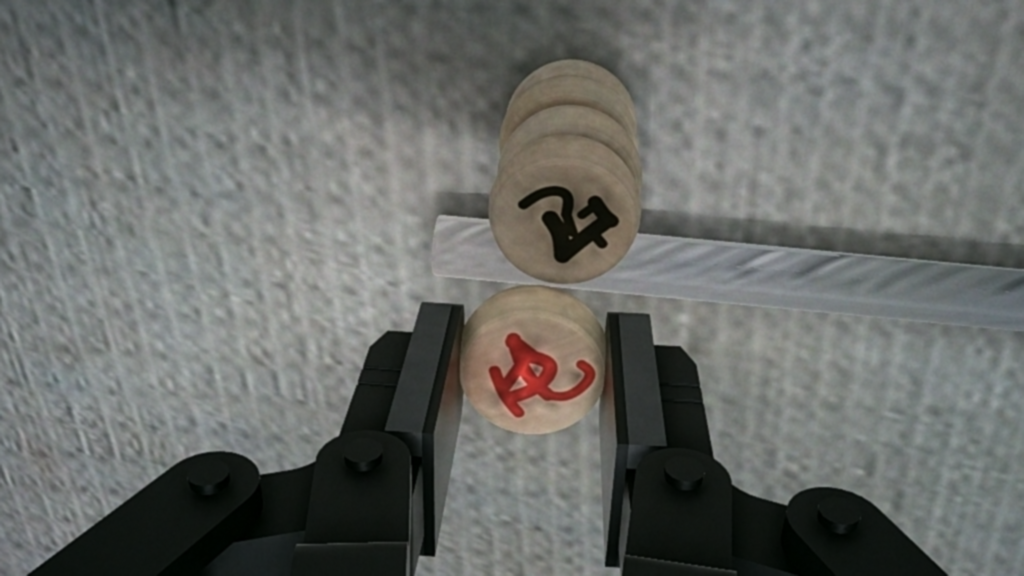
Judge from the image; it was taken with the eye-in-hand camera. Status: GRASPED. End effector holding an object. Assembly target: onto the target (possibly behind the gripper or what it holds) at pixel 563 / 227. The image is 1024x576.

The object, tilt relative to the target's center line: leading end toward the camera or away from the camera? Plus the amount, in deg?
away, 5°

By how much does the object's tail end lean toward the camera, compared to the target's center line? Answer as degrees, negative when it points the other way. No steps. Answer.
5

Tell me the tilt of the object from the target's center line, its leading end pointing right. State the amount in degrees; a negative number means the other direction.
0

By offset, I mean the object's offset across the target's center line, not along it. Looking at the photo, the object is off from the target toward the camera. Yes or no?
No

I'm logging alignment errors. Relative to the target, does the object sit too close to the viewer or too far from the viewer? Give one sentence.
It sits too far from the viewer.
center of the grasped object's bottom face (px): (534, 342)
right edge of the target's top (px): (636, 232)
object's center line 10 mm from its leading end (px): (531, 374)
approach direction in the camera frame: [0.07, -0.55, 0.83]
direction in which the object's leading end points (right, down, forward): [0.06, -0.47, 0.88]
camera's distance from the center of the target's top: 17.5 cm
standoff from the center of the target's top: 3.8 mm
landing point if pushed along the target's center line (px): (535, 329)
